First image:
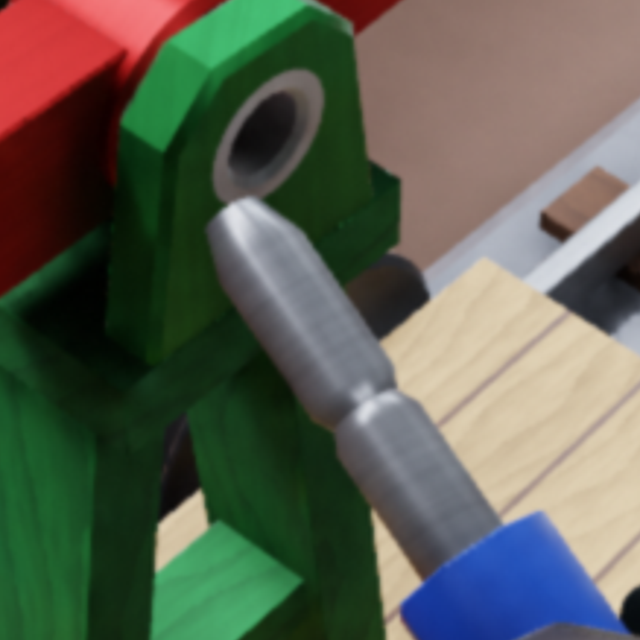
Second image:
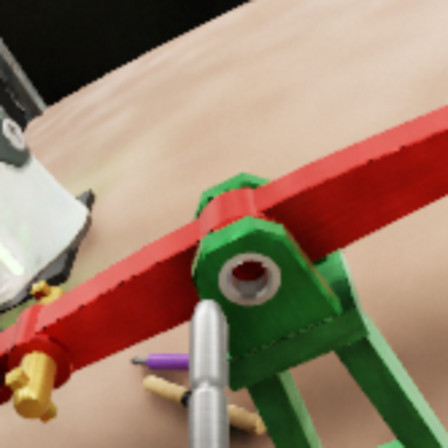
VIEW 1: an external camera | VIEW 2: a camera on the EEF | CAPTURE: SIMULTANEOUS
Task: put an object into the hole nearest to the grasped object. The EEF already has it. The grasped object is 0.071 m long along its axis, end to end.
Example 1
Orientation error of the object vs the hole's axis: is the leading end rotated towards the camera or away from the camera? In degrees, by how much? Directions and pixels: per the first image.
towards, 10 degrees
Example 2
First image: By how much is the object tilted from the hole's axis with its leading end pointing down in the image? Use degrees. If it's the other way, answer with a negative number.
-21
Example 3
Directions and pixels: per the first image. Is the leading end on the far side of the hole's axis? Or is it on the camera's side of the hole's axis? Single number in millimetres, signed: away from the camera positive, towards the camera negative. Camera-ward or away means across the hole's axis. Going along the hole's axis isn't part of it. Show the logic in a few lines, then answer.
The first image: leading end at [232, 214], hole at [267, 137]
The second image: leading end at [208, 306], hole at [249, 279]
Let g be the gap along the axis, d the offset away from the first image's camera, and s the offset downward in the first image
s ≈ 6.3 mm
In the first image it looks 1.0 mm out along the axis: 0.87 g + 0.5 d - 0.01 s = 1.0
In the second image it looks -8.3 mm across the axis (right is positive): 0.84 d - 0.55 s = -8.3
Solving: g = 4.5 mm, d = -5.8 mm
Answer: -5.8
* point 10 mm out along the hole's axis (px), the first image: [365, 200]
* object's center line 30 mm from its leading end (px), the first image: [459, 546]
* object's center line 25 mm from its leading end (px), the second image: [208, 428]
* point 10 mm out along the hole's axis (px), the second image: [252, 309]
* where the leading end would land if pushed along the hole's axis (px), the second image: [208, 293]
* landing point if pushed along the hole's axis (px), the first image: [186, 185]
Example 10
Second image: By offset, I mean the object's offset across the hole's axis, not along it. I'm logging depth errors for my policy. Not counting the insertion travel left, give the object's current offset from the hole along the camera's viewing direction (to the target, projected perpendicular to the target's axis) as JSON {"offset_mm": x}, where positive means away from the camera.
{"offset_mm": 2.5}
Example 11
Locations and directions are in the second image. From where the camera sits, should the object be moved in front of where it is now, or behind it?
in front
